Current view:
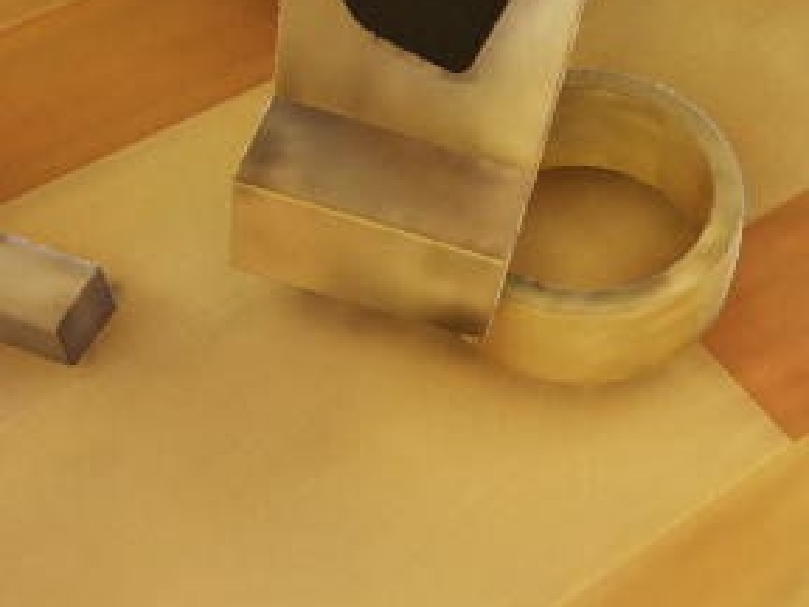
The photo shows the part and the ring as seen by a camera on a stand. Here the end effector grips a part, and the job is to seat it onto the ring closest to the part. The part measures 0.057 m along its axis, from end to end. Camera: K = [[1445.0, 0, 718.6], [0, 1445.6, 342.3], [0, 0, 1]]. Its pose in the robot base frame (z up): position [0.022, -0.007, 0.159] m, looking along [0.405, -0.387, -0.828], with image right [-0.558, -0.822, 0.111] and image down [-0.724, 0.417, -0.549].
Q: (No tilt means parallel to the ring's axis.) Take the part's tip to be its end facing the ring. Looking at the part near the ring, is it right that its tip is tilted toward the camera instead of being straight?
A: Yes

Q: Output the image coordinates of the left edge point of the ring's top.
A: (420, 186)

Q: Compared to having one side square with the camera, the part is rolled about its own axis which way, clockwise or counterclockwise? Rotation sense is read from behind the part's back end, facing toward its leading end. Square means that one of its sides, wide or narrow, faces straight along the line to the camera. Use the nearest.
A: Clockwise

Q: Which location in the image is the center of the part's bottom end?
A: (391, 216)

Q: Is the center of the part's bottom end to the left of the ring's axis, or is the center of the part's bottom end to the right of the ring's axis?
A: Left

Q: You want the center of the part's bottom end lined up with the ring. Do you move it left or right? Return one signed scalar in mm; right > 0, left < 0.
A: 24

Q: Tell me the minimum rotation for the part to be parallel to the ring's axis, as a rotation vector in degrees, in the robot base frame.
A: [-11, 3, 0]

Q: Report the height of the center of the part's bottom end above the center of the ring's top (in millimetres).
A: 4 mm

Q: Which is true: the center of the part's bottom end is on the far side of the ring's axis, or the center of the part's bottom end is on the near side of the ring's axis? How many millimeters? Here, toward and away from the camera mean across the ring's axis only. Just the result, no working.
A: Near side, 8 mm

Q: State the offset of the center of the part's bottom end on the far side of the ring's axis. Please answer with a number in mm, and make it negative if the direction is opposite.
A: -8

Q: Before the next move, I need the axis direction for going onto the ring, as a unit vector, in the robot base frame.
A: [0.00, 0.00, -1.00]

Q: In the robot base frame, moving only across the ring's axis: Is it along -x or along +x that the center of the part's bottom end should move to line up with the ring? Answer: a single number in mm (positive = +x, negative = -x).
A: -4

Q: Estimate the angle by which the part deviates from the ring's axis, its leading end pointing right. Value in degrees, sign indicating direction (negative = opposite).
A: -10.6

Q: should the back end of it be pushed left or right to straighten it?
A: left

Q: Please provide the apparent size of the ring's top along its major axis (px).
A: 323 px

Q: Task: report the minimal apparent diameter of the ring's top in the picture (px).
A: 248 px

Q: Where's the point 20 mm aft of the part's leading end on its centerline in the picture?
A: (412, 96)

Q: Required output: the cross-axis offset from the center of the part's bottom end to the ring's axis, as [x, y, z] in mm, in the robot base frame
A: [-4.2, -24.4, 0.0]

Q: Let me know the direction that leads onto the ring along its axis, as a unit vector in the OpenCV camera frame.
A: [-0.11, 0.55, 0.83]

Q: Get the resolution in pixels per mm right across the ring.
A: 7.9

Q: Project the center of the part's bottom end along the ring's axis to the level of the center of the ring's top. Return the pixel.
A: (394, 235)

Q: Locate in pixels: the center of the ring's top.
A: (585, 183)
